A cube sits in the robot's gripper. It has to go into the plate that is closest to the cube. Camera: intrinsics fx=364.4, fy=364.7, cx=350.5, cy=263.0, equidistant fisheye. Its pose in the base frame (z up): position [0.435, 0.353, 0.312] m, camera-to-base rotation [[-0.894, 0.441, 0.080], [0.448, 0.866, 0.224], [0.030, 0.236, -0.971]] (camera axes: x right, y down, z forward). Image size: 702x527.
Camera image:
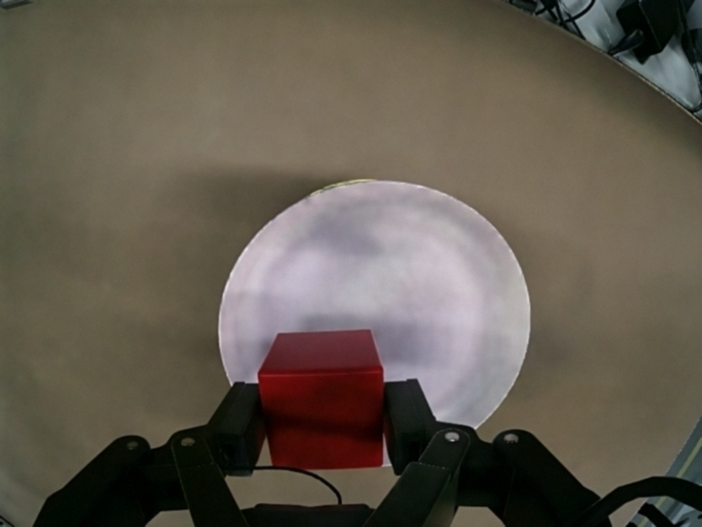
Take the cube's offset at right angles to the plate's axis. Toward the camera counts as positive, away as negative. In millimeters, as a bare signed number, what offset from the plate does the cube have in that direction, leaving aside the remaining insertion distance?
-4.8
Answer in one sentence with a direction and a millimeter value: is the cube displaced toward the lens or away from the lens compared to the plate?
It is displaced 4.8 mm away from the lens.
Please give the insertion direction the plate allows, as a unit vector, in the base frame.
[0.00, 0.00, -1.00]
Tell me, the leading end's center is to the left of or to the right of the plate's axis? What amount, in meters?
0.0299 m left
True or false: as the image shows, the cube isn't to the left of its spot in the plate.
False
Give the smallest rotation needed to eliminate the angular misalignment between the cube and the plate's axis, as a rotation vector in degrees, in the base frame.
[-5, 3, 0]
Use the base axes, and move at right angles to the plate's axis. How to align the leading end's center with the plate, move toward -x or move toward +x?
-x
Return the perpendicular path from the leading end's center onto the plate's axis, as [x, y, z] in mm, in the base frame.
[-29.4, 7.1, 0.0]
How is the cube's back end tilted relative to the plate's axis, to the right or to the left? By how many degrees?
1° right
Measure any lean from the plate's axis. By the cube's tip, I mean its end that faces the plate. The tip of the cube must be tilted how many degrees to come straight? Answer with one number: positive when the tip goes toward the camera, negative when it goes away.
+6°
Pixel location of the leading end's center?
[326, 374]
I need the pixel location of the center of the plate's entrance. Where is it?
[379, 348]
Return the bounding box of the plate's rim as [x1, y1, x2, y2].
[221, 184, 525, 462]
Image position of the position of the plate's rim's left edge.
[224, 356]
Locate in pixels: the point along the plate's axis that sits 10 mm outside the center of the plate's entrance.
[381, 356]
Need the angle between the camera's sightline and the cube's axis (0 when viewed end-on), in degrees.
25
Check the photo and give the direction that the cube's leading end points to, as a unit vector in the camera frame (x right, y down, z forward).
[-0.04, -0.13, 0.99]
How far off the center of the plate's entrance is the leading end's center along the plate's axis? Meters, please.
0.0166 m
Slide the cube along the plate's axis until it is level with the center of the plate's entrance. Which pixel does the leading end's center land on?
[327, 359]
